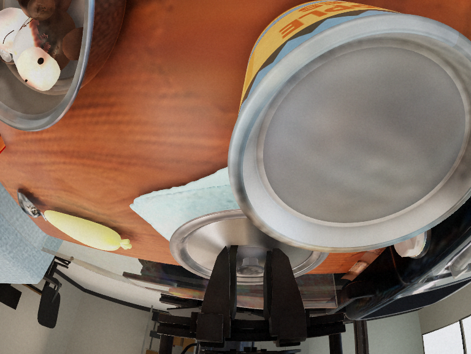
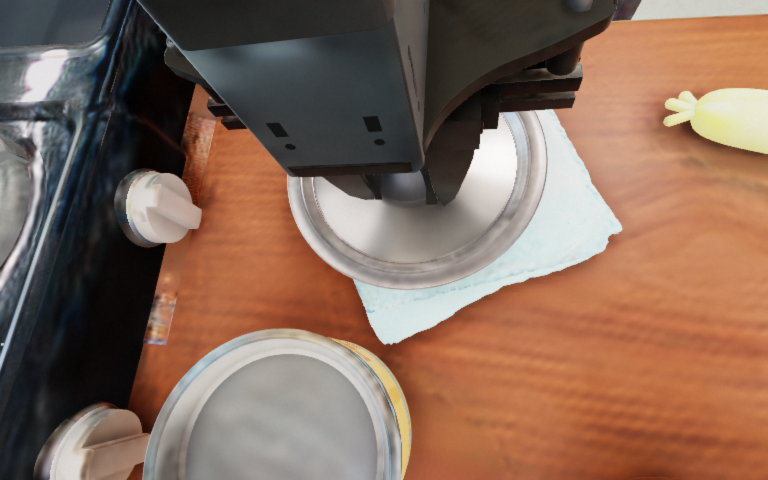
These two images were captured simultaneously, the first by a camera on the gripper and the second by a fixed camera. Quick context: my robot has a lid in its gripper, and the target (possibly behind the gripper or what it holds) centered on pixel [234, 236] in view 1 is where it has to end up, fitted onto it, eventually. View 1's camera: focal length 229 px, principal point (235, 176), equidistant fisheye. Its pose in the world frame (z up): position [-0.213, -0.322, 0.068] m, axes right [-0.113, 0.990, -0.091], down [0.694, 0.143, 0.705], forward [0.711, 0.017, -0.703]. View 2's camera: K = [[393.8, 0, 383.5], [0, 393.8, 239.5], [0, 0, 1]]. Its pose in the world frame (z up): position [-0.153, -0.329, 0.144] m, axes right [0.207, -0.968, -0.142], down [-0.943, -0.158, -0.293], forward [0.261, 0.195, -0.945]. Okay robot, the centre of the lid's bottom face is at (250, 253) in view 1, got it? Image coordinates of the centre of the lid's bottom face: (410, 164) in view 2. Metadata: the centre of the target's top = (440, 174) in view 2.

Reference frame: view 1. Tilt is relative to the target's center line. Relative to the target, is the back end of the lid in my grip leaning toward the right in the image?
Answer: Yes
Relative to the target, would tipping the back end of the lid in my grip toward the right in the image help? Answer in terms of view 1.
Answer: No
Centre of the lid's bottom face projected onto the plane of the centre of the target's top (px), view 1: (251, 236)
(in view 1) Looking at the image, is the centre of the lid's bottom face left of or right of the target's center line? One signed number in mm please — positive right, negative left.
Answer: 11.6
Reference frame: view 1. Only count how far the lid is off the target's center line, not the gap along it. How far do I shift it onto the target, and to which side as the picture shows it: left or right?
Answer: 11.6 mm to the left
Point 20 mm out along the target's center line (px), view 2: (439, 150)
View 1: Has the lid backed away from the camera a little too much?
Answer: No
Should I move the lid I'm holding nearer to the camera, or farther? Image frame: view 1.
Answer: I should move it farther.
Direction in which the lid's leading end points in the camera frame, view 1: [0.03, -0.70, 0.72]
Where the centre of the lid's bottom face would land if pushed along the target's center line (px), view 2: (412, 178)
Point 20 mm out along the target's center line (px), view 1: (231, 264)
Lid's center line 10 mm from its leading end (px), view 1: (250, 268)
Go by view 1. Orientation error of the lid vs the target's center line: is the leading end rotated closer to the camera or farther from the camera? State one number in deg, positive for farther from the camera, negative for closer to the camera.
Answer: 1
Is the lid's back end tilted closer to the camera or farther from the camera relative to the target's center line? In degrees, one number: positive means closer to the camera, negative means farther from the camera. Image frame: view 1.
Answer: 1
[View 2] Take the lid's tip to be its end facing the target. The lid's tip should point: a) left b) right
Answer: a
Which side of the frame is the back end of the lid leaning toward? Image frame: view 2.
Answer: Left
